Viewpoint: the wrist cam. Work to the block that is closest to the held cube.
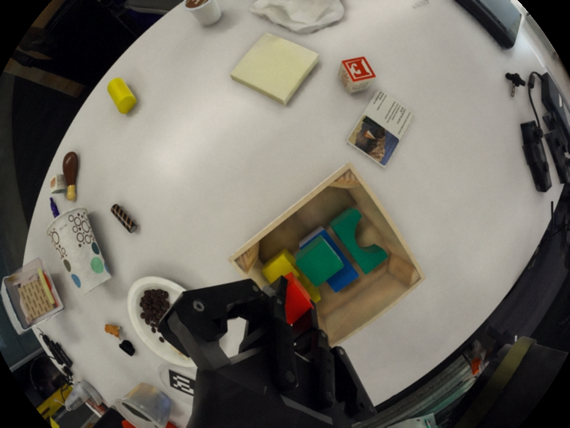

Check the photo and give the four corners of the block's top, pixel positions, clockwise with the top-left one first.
(260, 272), (283, 254), (321, 299), (298, 314)
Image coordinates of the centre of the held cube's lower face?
(287, 291)
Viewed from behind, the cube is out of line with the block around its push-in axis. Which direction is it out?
Clockwise
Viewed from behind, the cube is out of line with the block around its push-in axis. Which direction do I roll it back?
Counterclockwise
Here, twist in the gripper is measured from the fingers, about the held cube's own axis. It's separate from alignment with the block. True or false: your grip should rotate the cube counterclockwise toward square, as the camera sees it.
True
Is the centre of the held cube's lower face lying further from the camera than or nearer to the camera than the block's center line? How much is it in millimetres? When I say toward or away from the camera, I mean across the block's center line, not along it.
2.5 mm nearer
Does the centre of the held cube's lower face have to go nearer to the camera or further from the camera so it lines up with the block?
Further
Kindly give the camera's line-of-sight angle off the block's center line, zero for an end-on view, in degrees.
24
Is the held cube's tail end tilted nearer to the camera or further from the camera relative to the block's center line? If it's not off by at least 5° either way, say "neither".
neither
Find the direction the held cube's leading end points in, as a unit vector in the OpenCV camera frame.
[-0.05, -0.06, 1.00]
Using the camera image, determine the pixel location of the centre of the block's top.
(291, 286)
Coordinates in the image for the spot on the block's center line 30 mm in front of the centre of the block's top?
(290, 300)
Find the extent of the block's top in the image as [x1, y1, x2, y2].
[260, 254, 321, 314]
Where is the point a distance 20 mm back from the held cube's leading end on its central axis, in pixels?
(289, 301)
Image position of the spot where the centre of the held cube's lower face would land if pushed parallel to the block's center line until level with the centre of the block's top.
(288, 283)
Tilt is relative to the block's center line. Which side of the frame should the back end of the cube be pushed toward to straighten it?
Left
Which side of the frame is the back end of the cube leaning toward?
Right
